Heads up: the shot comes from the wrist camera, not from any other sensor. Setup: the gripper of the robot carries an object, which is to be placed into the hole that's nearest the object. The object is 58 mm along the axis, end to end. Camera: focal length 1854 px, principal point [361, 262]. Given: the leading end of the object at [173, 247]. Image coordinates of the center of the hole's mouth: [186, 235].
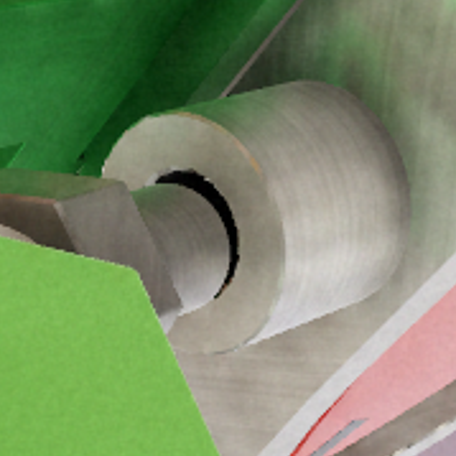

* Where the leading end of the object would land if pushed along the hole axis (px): [220, 233]
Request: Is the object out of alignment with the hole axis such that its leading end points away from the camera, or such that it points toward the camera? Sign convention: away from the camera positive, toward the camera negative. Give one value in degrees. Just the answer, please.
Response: 15
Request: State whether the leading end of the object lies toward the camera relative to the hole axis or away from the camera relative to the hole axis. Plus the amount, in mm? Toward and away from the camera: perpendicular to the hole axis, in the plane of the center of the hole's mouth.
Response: Toward, 3.6 mm
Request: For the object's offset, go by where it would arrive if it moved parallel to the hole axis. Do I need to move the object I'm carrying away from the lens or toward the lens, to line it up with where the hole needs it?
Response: I need to move it away from the lens.
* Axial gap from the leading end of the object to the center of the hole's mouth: 5.4 mm
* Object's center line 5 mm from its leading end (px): [142, 258]
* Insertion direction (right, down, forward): [0.60, -0.20, 0.78]
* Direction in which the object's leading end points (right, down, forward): [0.37, -0.18, 0.91]
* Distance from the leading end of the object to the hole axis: 3.6 mm
